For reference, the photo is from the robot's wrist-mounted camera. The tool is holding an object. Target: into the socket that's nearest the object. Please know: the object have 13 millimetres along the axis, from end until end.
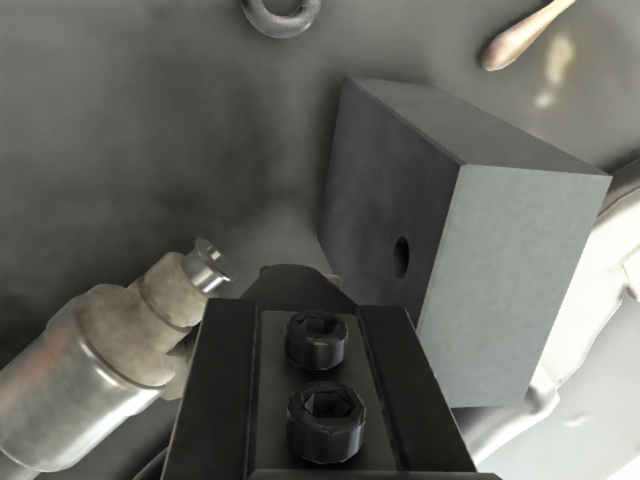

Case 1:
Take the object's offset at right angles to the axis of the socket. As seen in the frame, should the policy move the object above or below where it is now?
Above
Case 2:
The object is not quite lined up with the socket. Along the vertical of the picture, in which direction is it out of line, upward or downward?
Downward
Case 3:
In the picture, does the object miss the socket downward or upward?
It misses downward in the picture.
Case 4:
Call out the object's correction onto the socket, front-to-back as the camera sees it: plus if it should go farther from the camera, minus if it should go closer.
-18 mm
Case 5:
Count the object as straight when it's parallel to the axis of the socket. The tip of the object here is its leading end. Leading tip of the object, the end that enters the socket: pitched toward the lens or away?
Toward the lens
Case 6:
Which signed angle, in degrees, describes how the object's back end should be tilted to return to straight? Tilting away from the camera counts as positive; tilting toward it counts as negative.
-12°
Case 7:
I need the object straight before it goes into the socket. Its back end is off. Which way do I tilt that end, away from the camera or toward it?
Toward the camera.
